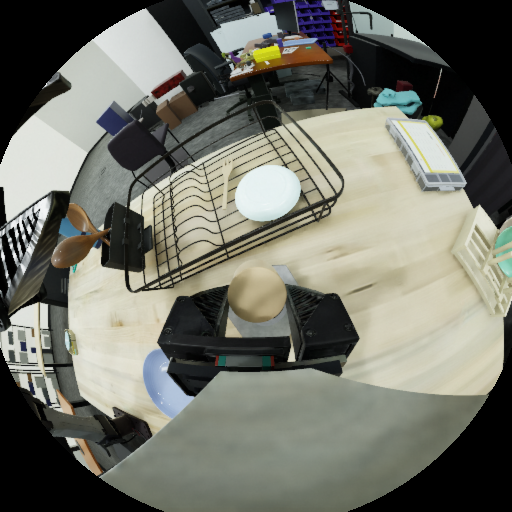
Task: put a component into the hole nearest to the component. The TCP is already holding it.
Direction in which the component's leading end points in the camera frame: [-0.03, -0.11, 0.99]
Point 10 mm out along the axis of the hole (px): [265, 306]
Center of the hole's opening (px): [265, 304]
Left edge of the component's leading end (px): [232, 282]
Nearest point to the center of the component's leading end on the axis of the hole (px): [266, 307]
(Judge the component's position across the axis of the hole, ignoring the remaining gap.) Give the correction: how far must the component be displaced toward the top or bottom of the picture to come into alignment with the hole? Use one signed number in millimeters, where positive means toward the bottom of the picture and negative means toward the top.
+33 mm
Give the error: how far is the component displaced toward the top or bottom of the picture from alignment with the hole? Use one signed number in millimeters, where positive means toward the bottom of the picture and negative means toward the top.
-33 mm
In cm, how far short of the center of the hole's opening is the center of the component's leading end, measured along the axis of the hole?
Unclear from nearly end-on: about 1 to 3.7 cm. A look from the side would help.
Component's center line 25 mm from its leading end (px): [256, 287]
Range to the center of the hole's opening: 25.6 cm
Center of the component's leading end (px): [255, 282]
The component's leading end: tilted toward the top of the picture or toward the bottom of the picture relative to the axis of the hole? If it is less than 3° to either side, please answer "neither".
Up
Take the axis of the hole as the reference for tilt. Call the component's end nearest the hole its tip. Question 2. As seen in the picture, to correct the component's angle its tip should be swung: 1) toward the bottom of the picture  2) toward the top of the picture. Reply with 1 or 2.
1
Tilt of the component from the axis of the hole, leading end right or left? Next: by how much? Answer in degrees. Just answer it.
1° left
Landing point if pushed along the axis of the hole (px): [255, 281]
